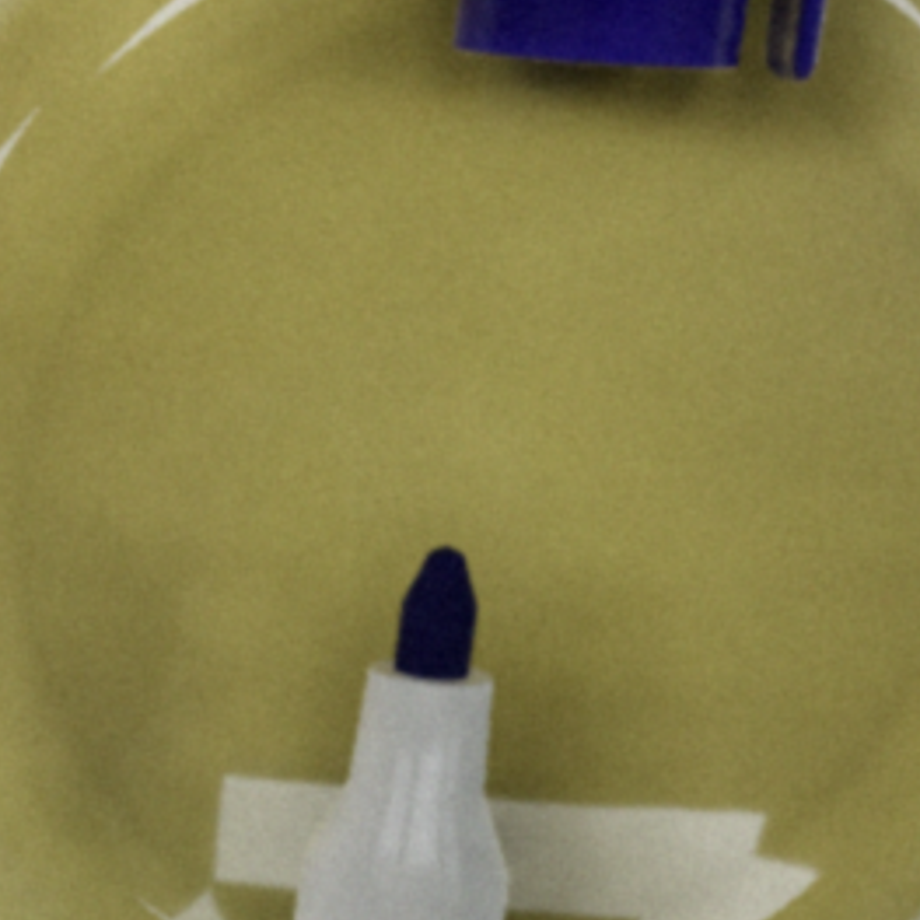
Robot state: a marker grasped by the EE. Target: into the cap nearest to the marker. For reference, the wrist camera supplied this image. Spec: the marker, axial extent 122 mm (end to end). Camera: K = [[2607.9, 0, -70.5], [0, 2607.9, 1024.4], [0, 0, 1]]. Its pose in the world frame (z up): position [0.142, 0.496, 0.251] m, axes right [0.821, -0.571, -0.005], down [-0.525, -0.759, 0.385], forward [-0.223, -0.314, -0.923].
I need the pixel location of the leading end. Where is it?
(447, 544)
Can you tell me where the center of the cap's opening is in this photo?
(592, 60)
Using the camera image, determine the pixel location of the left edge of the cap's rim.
(473, 52)
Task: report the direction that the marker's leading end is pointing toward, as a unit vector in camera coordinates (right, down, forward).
[0.07, -0.94, -0.34]
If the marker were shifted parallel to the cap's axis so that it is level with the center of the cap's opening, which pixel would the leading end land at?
(513, 59)
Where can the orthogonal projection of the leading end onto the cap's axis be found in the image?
(524, 529)
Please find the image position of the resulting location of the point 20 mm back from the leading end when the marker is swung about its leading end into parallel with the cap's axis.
(404, 869)
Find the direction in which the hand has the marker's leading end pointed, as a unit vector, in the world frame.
[0.62, 0.78, -0.05]
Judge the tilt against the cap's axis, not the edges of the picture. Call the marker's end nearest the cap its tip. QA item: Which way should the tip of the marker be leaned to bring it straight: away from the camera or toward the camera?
The tip should be leaned 3° toward the camera.
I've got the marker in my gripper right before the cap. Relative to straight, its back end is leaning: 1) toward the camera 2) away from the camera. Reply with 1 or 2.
1
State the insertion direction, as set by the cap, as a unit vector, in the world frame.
[0.62, 0.79, 0.01]
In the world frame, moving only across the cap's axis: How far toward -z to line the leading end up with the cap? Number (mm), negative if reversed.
+5.6
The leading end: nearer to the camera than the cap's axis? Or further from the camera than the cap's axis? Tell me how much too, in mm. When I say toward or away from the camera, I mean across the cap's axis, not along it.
Can't tell exactly from this view: probably between 23.0 mm nearer and 2.0 mm nearer. I'd look again from closer, or from another side.
